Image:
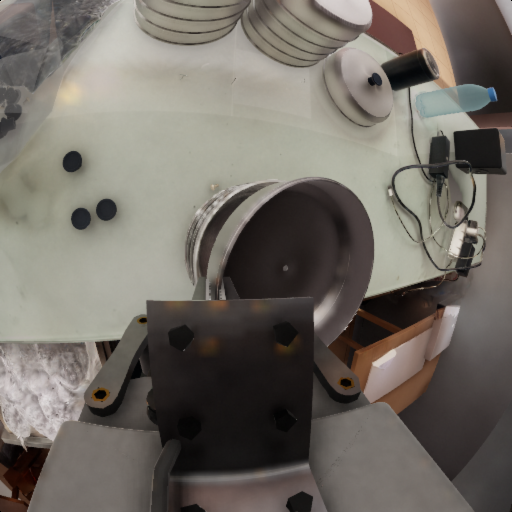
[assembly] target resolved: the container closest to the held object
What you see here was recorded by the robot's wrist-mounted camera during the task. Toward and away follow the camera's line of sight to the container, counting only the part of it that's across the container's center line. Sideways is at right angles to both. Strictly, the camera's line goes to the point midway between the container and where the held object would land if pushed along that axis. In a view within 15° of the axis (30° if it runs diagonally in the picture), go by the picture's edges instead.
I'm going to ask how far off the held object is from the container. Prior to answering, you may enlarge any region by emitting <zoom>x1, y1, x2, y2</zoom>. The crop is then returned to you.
<zoom>170, 90, 430, 350</zoom>
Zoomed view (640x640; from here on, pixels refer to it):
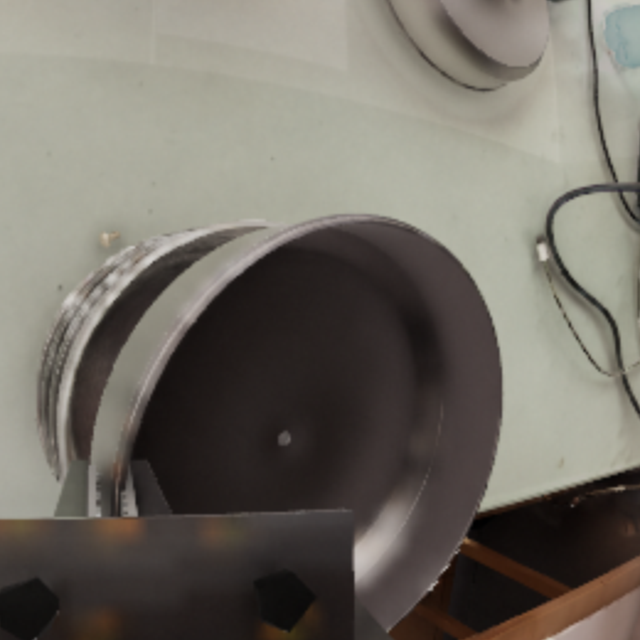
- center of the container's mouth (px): (263, 426)
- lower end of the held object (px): (281, 437)
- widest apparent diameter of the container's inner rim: 383 px
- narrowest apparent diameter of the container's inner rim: 333 px
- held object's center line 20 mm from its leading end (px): (316, 455)
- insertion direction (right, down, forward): [-0.40, -0.19, 0.90]
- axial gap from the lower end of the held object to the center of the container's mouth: 18.4 mm
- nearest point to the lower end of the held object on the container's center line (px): (287, 437)
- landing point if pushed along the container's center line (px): (258, 426)

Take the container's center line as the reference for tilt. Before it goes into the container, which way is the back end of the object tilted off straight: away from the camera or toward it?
The back end is tilted 7° away from the camera.

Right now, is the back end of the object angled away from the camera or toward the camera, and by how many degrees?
Away from the camera, 7 degrees
